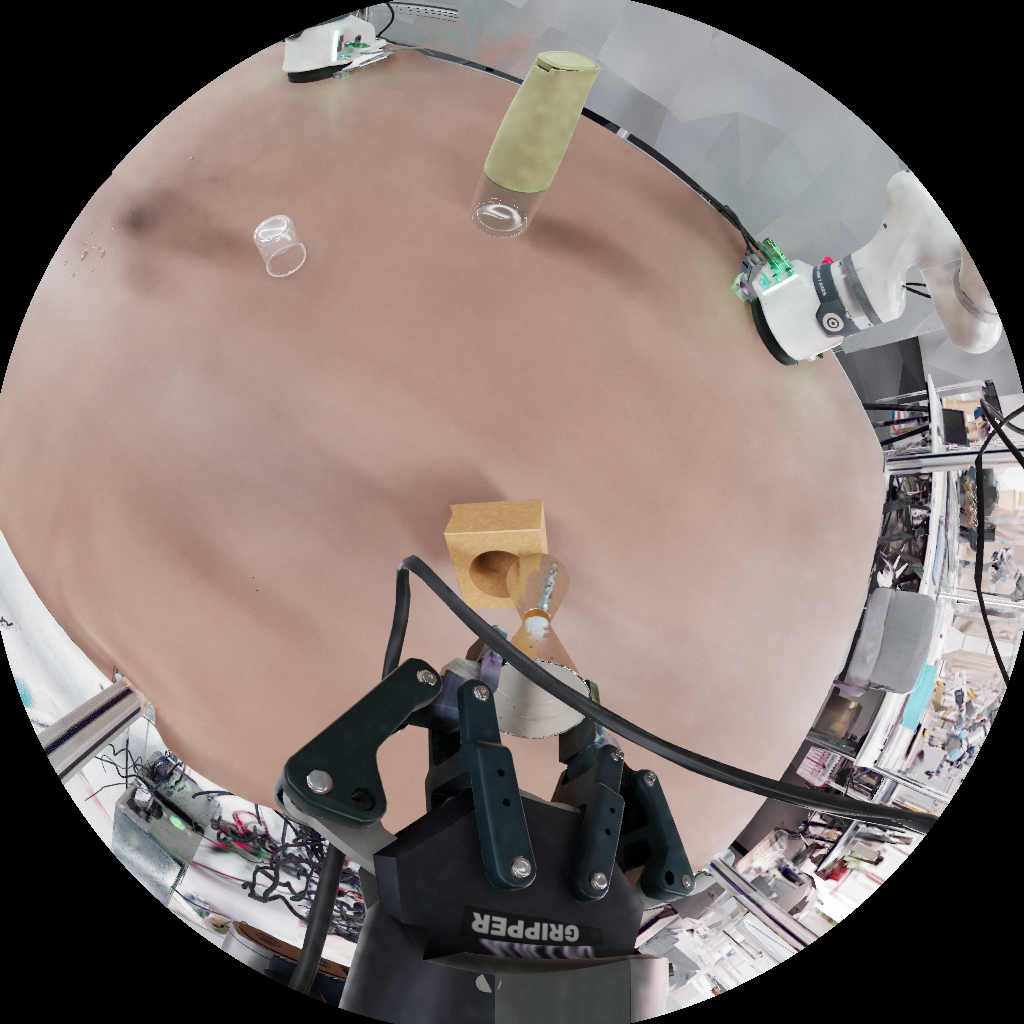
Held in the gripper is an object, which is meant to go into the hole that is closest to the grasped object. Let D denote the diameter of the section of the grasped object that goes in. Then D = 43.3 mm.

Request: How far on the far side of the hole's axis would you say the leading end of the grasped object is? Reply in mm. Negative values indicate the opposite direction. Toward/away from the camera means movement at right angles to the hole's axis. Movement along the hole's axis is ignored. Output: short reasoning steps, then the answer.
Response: Leading end at [538, 582], hole at [500, 575]
Gap along the axis ≈ 7.1 mm
Pushed straight in, it lands at [538, 575]
Its miss has a component of 5.5 px toward the camera
Scale that way ≈ 1.06 px/mm
Offset = 5.5 / 1.06 = 5.2 mm
Answer: -5.2
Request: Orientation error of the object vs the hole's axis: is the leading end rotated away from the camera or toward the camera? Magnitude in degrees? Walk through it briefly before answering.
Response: Leading end at [538, 582]
50 mm back along its center line: [536, 621]
If it were straight, that would be at [533, 639]
The difference has a component of 15.9 px toward the camera
At about 1.11 px/mm, that's 15.9 / 1.11 = 14.3 mm
Its tail end leans asin(14.3 / 50) = 17° that way, so its leading end points away from the camera
Answer: 17° away
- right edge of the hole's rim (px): [531, 579]
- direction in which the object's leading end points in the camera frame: [0.08, -0.26, 0.96]
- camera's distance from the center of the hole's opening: 25.8 cm
